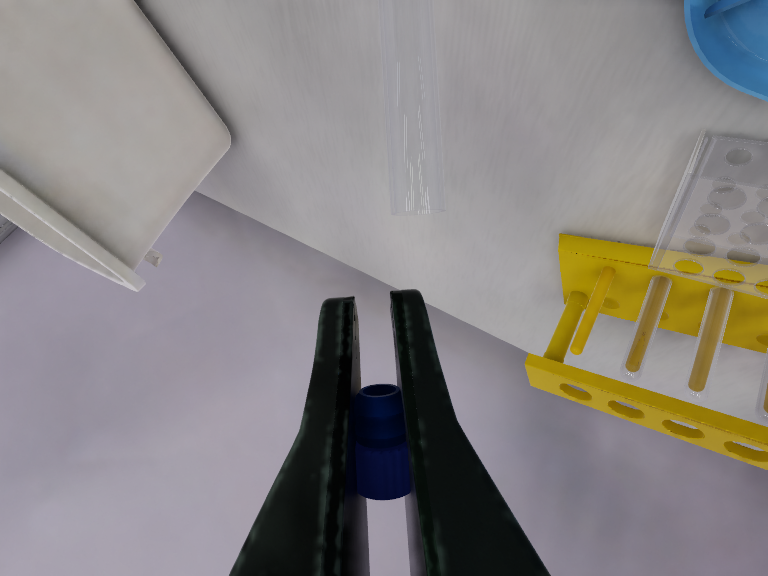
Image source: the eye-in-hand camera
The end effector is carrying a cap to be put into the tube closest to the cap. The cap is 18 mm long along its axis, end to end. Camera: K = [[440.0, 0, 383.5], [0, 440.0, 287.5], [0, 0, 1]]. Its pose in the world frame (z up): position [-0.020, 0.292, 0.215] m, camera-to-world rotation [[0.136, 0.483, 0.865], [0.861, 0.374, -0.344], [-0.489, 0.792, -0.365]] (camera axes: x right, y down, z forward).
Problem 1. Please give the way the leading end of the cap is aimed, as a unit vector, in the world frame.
[-0.57, -0.40, -0.72]
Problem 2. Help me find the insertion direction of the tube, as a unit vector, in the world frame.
[-0.56, -0.40, -0.73]
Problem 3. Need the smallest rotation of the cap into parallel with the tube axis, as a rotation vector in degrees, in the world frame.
[0, -1, 0]
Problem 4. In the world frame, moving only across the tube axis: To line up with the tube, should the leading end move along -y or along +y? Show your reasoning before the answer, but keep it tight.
Move right ≈ 10.0 mm, along [0.07, 0.85, -0.53]
Move farther from the camera ≈ 17.9 mm, along [0.83, -0.35, -0.44]
y: 10.0 × 0.85 + 17.9 × -0.35 = 2.2 mm
Answer: +y
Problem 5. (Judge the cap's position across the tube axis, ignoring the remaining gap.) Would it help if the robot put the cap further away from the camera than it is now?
Yes
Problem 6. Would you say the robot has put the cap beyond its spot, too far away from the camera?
No
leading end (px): [379, 390]
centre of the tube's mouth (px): [418, 212]
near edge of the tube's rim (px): [419, 210]
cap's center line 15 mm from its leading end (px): [385, 467]
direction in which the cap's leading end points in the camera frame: [-0.07, -0.99, -0.09]
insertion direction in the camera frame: [-0.07, -0.99, -0.08]
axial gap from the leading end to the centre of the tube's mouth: 33.5 mm
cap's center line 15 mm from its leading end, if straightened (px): [384, 468]
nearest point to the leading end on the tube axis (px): [427, 362]
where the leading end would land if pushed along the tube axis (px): [366, 207]
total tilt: 1°
